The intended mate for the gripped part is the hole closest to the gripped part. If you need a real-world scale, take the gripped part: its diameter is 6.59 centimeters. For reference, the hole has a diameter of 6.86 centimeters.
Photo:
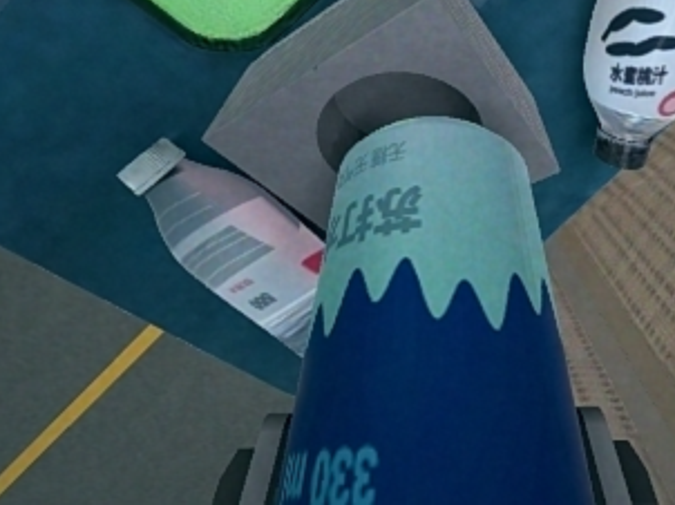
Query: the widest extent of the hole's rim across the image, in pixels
168

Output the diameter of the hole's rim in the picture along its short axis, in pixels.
124

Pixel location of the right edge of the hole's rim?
(484,142)

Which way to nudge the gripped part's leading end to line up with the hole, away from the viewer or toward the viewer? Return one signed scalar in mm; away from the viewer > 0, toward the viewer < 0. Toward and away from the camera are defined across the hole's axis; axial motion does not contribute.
+6

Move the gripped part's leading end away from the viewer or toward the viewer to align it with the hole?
Away

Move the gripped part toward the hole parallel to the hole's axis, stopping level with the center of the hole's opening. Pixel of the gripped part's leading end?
(432,130)

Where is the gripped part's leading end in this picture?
(433,162)

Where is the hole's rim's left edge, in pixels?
(316,140)

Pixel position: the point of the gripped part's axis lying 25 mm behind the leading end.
(433,227)

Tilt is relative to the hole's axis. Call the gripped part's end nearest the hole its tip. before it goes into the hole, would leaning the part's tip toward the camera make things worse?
yes

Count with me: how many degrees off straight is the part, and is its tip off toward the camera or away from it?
9.0 degrees, toward the camera.

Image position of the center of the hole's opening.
(401,141)

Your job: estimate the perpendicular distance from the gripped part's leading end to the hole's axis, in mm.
14
